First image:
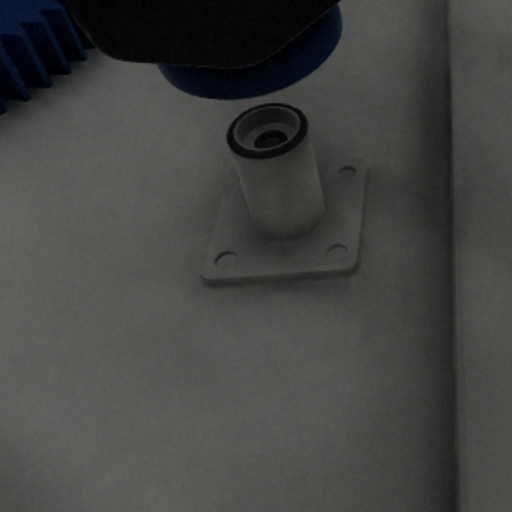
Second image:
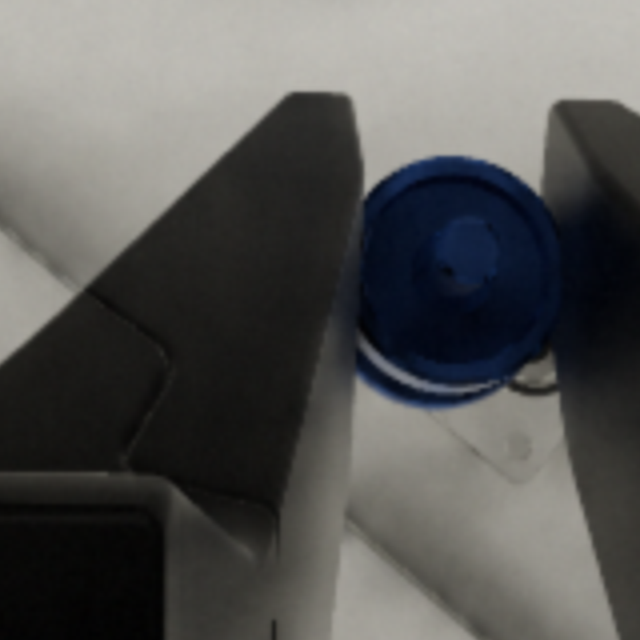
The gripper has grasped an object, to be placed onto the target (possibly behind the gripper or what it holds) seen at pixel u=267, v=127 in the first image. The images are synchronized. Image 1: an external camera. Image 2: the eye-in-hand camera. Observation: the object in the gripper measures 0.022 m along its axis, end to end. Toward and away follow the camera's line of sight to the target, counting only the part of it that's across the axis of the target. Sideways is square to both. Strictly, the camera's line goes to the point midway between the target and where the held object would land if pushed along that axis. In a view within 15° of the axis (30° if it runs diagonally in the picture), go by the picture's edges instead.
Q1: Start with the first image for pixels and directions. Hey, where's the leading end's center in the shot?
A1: [254, 39]

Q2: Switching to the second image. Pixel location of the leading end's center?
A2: [431, 298]

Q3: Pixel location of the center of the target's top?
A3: [535, 340]

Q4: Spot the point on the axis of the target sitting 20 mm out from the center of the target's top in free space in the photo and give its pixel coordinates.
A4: [587, 343]

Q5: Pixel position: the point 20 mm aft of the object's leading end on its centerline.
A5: [467, 255]

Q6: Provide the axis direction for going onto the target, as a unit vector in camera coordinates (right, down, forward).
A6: [-0.03, 0.25, 0.97]

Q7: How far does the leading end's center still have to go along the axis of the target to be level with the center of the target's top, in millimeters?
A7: 20 mm

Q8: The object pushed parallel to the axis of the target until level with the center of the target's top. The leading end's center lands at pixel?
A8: [401, 302]

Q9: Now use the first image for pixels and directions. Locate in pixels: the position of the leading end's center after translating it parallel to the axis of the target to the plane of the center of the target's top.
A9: [294, 195]

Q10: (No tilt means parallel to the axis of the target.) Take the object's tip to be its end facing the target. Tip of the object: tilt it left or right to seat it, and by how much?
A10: Left by 5.2°

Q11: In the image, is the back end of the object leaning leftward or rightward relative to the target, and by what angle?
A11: Leftward, 5.2°

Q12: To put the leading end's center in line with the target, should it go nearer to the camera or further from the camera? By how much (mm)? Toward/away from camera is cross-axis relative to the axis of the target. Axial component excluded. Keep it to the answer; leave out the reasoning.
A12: Further, 11 mm
